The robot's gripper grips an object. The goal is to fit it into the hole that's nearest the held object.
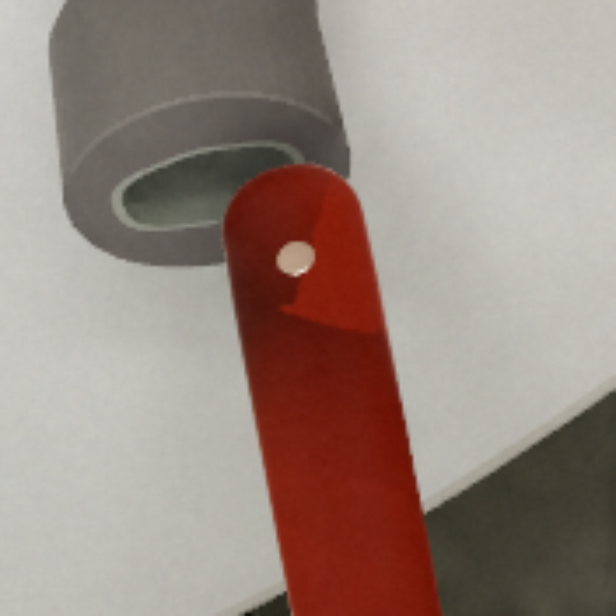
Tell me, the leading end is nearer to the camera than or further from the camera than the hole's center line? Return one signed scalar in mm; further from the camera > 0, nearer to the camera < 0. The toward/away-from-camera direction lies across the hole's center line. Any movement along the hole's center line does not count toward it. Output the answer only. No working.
-6.1
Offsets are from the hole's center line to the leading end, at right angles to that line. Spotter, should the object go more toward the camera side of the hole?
No
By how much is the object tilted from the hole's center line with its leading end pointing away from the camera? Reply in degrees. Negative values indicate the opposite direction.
0
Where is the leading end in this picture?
[282, 172]
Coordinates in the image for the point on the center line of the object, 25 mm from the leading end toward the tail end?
[315, 342]
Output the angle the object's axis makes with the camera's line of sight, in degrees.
55
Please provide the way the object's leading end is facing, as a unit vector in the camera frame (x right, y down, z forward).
[-0.18, -0.73, 0.65]
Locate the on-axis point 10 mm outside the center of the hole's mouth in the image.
[220, 250]
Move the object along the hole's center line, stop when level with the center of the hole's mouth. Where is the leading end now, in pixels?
[277, 145]
